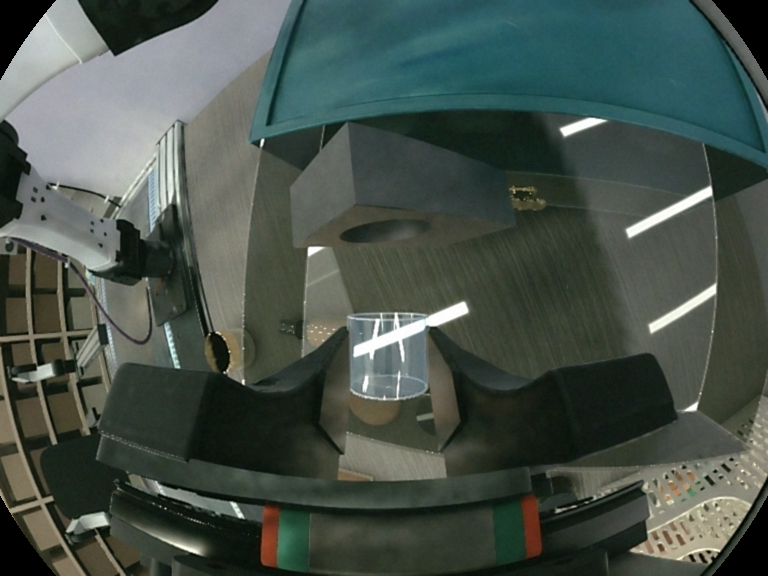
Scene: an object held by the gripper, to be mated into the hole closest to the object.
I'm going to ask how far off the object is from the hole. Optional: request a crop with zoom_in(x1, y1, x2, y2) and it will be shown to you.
zoom_in(260, 170, 540, 450)
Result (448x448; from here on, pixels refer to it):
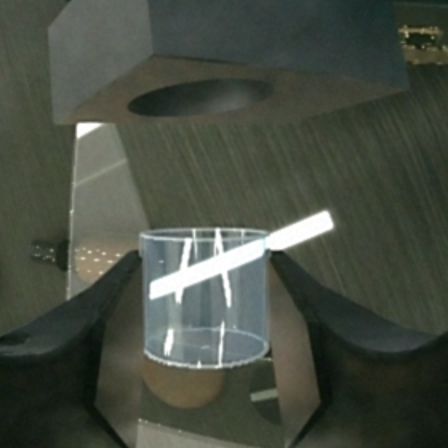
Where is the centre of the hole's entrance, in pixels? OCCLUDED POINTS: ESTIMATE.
[201, 100]
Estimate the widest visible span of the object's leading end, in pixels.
131 px
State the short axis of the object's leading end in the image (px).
11 px
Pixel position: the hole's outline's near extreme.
[200, 80]
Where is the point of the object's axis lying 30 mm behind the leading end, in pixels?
[205, 331]
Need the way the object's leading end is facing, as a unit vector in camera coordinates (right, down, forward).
[0.00, -1.00, 0.01]
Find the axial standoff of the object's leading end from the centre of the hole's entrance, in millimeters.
37 mm
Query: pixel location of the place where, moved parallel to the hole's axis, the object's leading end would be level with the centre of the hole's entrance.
[189, 109]
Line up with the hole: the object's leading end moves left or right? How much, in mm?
Right, 4 mm
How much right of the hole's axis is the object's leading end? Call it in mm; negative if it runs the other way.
-4
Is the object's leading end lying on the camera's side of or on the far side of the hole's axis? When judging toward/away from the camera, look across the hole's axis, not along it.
Far side
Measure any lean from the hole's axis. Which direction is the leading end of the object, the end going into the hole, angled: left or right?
right
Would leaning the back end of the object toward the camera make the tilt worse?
No
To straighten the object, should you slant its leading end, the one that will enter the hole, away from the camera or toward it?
away
